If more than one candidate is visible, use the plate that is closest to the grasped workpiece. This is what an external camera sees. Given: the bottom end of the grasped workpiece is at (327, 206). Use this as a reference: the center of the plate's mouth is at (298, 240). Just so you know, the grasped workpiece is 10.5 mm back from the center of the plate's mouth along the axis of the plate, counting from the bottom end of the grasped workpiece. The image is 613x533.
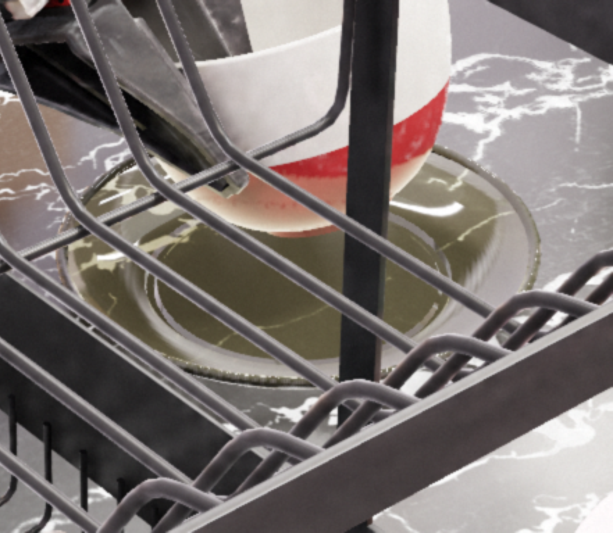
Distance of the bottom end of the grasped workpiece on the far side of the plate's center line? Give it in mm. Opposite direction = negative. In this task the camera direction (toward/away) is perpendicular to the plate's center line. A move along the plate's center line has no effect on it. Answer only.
4
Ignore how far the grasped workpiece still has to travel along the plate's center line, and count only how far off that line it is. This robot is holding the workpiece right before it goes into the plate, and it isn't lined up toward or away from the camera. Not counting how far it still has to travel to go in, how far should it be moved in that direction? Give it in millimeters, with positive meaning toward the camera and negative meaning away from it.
+4 mm
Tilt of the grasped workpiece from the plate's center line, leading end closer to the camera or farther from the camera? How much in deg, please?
Closer, 9.7 deg
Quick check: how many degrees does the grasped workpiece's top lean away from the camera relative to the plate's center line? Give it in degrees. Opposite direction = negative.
9.7
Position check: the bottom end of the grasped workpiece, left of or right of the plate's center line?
Right
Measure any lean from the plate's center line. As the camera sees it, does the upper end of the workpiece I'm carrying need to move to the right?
Yes
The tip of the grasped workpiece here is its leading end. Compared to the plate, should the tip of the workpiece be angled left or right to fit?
Left.
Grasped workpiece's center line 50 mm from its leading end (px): (287, 64)
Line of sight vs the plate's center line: 57.2 deg
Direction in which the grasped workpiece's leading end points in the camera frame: [0.26, 0.89, 0.38]
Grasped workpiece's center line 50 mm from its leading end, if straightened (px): (328, 70)
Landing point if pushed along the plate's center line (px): (327, 233)
